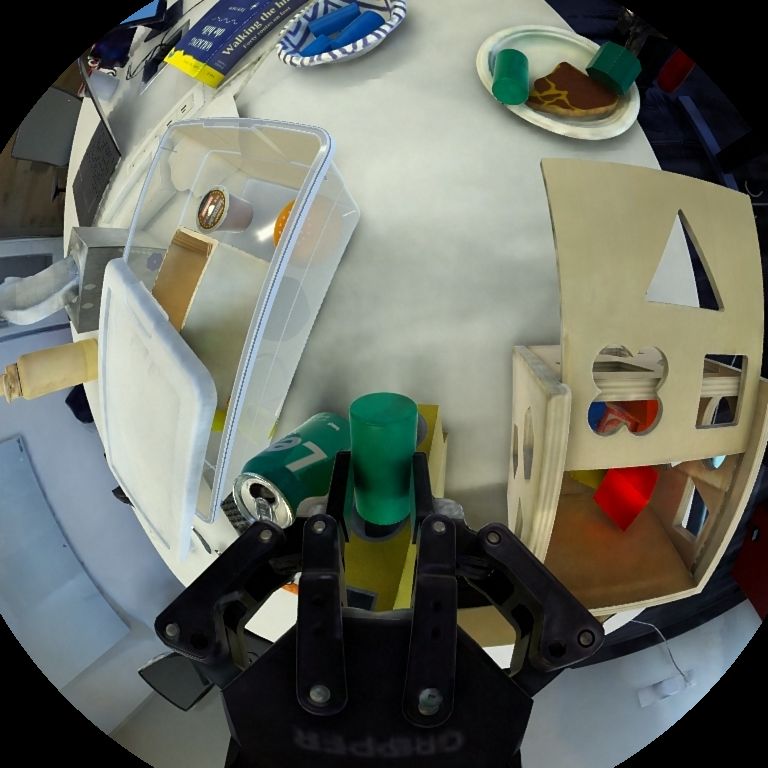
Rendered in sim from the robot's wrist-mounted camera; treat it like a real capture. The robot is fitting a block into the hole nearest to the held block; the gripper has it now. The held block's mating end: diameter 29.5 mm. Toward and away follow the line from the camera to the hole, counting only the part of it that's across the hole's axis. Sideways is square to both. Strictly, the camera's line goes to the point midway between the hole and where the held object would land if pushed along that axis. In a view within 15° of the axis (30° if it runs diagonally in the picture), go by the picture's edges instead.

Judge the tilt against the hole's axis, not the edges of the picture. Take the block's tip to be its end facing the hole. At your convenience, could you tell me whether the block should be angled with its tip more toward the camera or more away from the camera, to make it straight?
Away
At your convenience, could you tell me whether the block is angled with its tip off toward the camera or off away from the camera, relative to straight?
Toward
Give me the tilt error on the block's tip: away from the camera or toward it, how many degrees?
Toward the camera, 13.5°
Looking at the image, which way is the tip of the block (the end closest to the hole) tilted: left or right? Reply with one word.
left
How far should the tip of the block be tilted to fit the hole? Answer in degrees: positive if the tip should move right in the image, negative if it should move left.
+21.1°
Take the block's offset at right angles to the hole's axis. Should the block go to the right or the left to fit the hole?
It should go to the left.
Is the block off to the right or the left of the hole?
It's off to the right.
